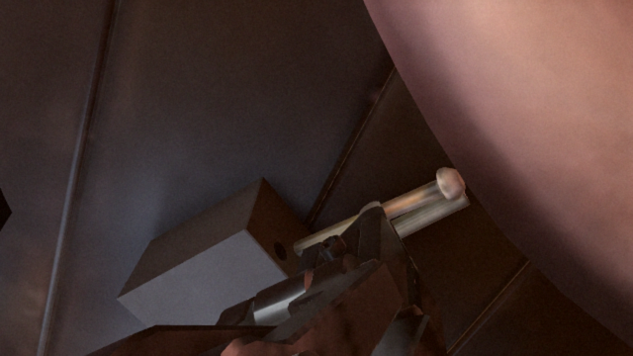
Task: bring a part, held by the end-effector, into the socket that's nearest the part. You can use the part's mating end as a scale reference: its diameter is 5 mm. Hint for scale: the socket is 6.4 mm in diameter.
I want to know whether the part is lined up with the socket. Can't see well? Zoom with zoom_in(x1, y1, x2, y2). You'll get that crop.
zoom_in(240, 180, 370, 310)
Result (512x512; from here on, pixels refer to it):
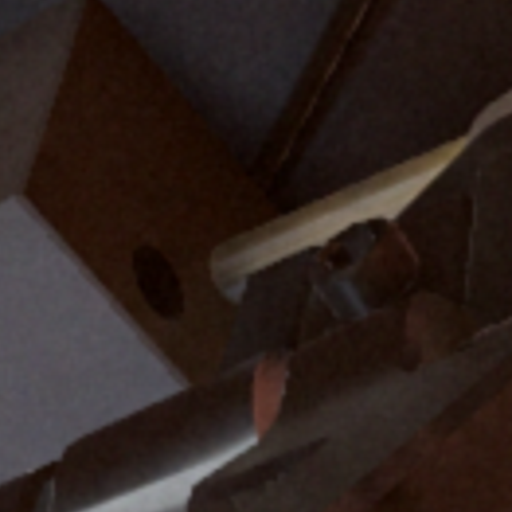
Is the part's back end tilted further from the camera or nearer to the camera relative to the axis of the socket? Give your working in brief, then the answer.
If it were straight, the part would be seen about 65° from end-on
It's seen about 60° from end-on
Its back end leans 65 - 60 = 5° nearer to the camera, so its leading end points further from the camera
=> Nearer
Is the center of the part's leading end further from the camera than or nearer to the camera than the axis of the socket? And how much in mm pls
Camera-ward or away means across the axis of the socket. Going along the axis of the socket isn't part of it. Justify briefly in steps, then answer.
Leading end at x=226, y=276, socket at x=158, y=282
Gap along the axis ≈ 1.4 mm
Pushed straight in, it lands at x=212, y=283
Its miss has a component of 48.0 px further from the camera
Scale that way ≈ 5.84 px/mm
Offset = 48.0 / 5.84 = 8.2 mm
=> Further, 8.2 mm
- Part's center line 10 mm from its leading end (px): x=330, y=230
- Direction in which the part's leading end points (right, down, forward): [-0.81, 0.40, 0.42]
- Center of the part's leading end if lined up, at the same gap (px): x=173, y=274
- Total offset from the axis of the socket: 8.4 mm
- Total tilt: 6°
